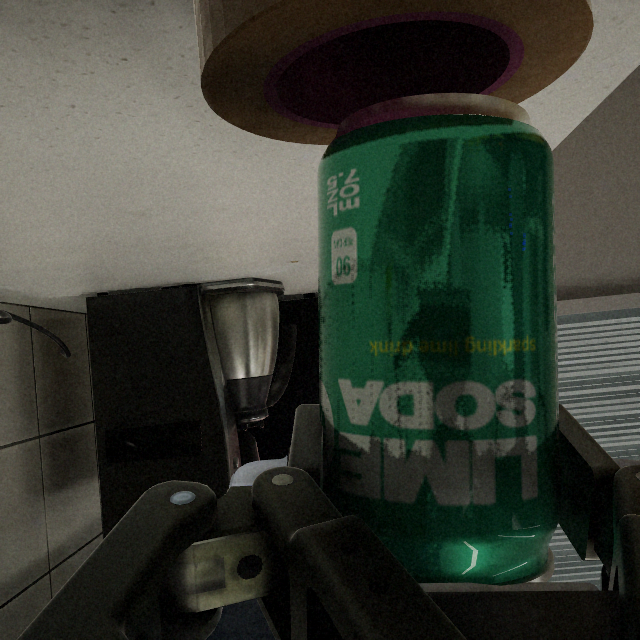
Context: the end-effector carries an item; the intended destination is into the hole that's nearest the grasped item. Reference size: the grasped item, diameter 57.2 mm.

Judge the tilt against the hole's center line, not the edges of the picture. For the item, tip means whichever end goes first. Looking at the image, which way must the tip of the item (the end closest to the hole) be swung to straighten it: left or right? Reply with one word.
left
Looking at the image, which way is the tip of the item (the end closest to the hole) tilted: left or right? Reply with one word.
right
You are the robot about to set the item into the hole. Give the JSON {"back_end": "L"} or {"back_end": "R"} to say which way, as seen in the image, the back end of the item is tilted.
{"back_end": "L"}
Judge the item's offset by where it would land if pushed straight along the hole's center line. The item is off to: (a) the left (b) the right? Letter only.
b
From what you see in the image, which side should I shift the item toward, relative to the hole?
The left
